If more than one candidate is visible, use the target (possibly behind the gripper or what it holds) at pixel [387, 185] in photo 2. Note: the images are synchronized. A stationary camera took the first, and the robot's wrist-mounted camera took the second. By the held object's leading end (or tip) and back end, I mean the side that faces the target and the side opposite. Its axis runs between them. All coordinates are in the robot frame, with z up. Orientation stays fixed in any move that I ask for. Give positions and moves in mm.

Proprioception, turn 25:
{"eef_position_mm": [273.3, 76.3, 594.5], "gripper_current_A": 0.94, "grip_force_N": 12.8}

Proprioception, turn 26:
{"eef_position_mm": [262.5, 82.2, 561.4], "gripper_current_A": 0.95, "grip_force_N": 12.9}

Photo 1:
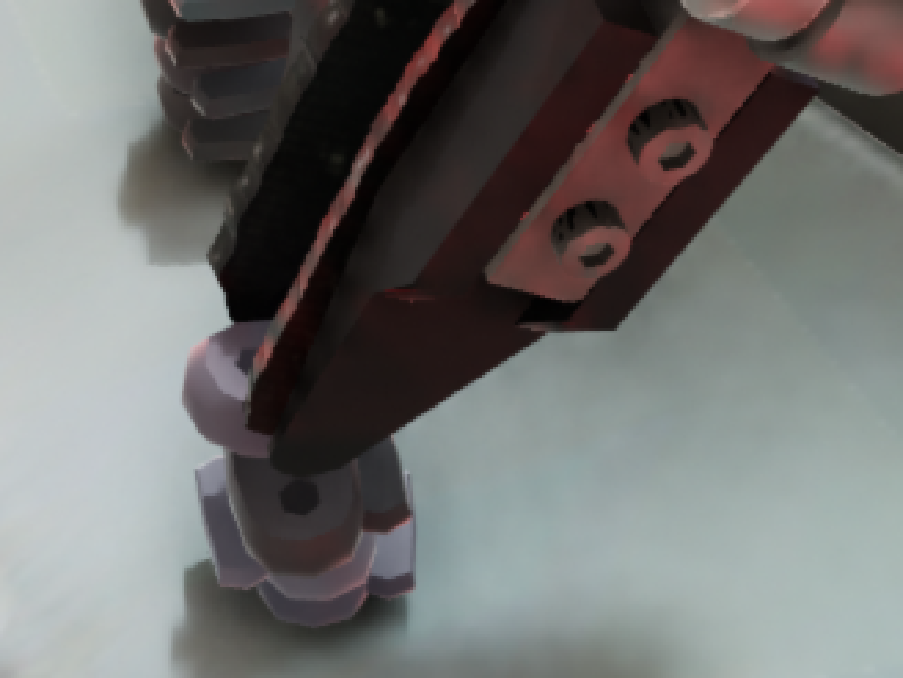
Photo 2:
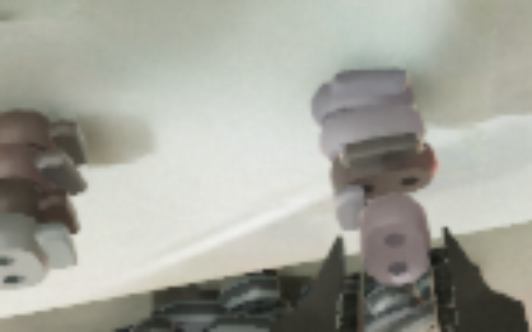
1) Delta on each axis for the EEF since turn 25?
[-10.8, 5.9, -33.1]

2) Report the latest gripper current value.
0.95 A

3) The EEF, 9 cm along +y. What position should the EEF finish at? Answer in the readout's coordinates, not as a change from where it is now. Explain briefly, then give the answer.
Now at [262.5, 82.2, 561.4]
Move by [0.0, 90.0, 0.0]
x: 262.5 + 0.0 = 262.5
y: 82.2 + 90.0 = 172.2
z: 561.4 + 0.0 = 561.4
Answer: [262.5, 172.2, 561.4]
